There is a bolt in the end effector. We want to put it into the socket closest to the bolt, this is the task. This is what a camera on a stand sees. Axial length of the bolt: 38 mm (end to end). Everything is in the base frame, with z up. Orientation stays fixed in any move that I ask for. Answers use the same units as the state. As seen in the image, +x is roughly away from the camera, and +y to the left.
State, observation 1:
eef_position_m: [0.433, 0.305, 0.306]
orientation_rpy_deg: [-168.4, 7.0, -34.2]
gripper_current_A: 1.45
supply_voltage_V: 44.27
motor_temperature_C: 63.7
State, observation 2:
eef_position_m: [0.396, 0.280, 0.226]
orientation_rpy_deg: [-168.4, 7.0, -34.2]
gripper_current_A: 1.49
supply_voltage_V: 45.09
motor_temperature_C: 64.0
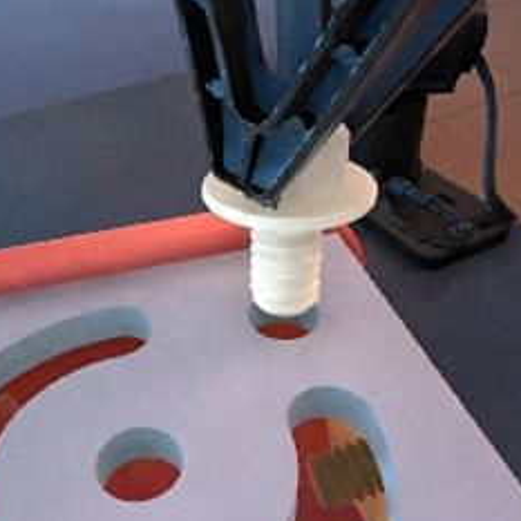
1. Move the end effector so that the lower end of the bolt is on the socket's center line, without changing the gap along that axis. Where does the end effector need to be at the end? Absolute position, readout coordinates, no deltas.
[0.397, 0.280, 0.226]
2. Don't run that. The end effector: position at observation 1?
[0.433, 0.305, 0.306]
